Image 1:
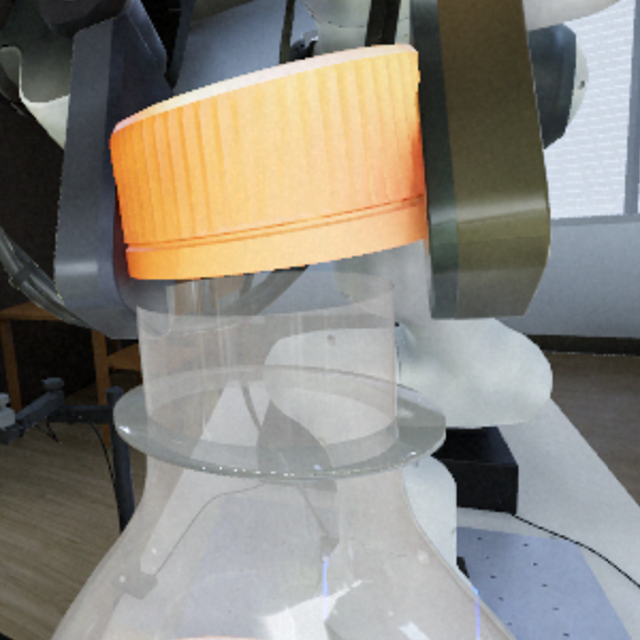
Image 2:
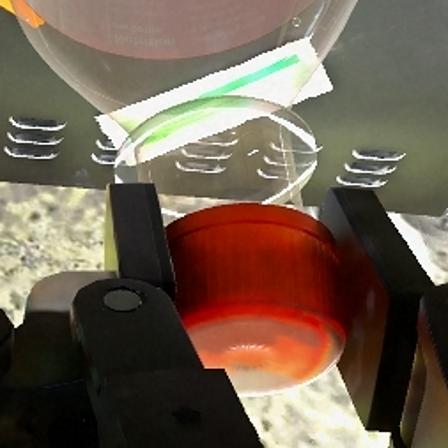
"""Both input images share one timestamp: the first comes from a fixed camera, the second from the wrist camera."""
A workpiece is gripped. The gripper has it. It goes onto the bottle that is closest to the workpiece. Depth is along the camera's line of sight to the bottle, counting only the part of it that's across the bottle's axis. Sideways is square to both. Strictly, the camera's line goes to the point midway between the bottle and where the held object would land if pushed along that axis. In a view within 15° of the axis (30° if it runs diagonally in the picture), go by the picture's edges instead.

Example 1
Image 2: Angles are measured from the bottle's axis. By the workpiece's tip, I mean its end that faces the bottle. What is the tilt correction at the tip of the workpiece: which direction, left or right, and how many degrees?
Left, 4°

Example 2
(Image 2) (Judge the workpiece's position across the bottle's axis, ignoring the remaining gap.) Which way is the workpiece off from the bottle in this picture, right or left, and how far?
Right, 1.6 mm

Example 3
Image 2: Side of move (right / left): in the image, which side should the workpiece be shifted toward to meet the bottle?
Left

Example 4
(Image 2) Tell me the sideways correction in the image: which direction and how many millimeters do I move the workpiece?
Left, 1.6 mm
